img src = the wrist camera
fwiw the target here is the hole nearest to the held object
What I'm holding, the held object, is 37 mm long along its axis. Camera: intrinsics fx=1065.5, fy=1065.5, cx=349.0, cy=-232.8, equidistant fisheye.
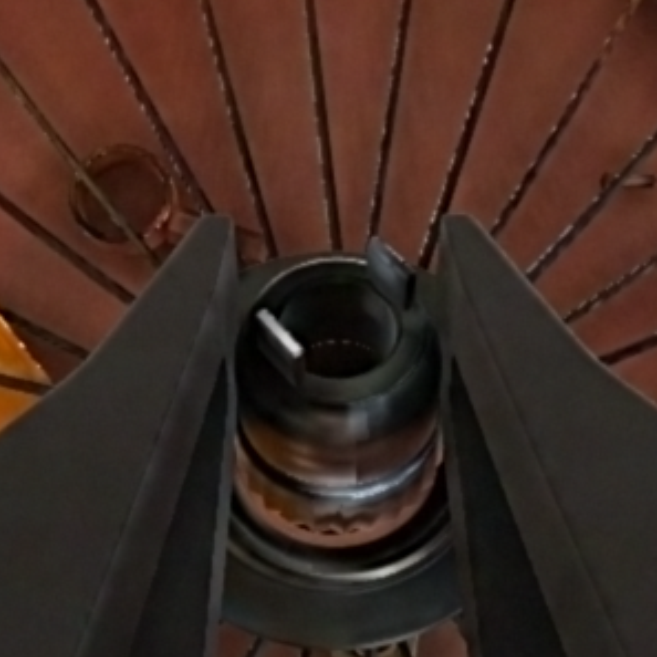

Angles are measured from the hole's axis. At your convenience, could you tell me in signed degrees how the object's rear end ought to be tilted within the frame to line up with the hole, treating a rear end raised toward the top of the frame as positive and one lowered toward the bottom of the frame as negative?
-22°
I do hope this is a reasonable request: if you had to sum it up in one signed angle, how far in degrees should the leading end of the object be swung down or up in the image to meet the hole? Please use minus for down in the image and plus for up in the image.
+22°
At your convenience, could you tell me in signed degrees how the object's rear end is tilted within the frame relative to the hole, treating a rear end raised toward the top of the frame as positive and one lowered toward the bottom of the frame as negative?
+22°
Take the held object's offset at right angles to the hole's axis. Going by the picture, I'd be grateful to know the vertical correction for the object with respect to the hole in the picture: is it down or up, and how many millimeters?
Up, 1.9 mm
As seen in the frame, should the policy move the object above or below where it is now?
Above
